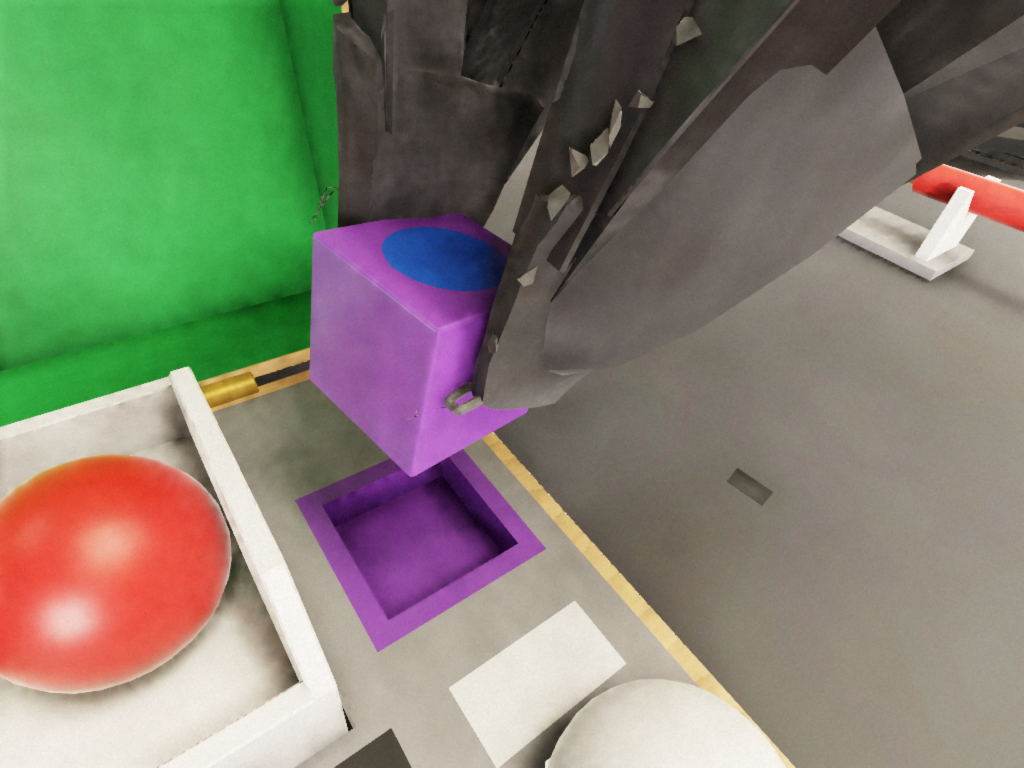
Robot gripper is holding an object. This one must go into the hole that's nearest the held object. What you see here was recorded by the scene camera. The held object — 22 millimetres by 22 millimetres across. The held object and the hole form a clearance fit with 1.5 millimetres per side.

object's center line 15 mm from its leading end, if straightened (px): [421, 309]

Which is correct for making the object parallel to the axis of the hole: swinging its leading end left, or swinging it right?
right

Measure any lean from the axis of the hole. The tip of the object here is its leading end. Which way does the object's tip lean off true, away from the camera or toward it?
Toward

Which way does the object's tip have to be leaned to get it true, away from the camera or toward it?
Away

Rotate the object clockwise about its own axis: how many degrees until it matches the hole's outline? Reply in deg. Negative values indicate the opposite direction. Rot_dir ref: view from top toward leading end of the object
11.4
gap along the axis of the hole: 30.9 mm
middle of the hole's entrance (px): [419, 524]
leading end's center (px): [421, 397]
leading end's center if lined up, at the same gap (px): [419, 397]
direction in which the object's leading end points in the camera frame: [-0.23, 0.76, 0.60]
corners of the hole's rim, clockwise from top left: [322, 503], [444, 450], [519, 545], [387, 621]
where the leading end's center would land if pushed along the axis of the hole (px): [421, 524]
